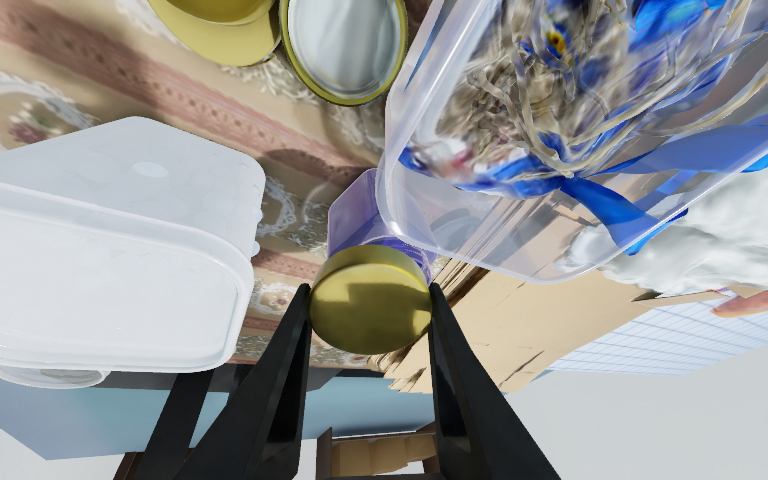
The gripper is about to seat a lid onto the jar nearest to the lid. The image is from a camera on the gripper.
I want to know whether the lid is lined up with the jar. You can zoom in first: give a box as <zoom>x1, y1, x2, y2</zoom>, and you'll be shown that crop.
<zoom>220, 110, 500, 390</zoom>
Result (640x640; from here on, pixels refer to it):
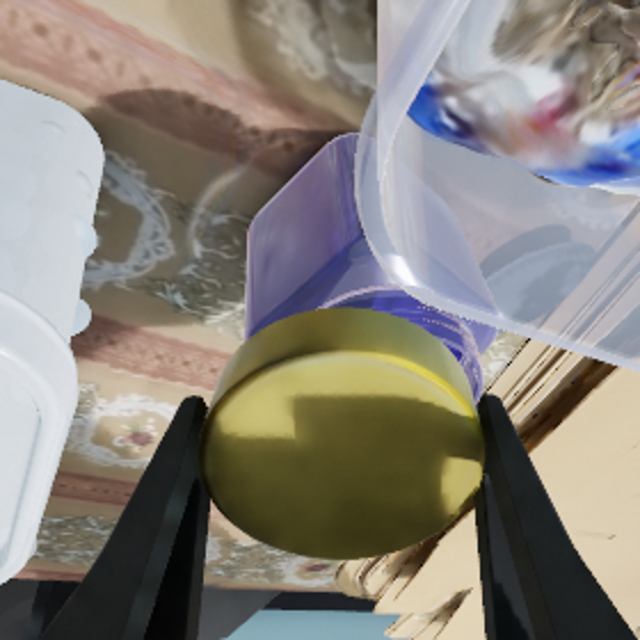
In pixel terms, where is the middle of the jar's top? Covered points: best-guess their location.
(389, 401)
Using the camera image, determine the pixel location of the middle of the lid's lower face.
(344, 417)
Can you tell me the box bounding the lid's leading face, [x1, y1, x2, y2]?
[213, 306, 472, 506]
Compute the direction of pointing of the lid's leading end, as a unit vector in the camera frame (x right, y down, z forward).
[-0.03, -0.49, 0.87]
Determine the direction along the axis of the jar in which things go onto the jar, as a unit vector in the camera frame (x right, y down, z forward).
[-0.15, -0.67, 0.73]
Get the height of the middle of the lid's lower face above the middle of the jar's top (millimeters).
16
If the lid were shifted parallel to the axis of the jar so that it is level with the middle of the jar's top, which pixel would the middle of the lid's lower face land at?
(336, 361)
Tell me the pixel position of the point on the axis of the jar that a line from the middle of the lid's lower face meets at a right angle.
(401, 455)
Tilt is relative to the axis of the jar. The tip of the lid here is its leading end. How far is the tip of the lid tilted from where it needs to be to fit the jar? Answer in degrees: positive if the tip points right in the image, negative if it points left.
+5°
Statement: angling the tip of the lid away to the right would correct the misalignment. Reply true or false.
false
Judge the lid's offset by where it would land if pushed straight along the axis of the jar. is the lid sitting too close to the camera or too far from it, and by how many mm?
too close to the camera, 20 mm
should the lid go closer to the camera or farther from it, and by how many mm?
farther from the camera, 20 mm
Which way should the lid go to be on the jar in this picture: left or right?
right
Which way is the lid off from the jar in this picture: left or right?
left
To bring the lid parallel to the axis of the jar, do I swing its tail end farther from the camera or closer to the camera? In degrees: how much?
14 degrees farther
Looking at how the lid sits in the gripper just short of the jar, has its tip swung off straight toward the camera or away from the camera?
Its tip has swung 14° away from the camera.
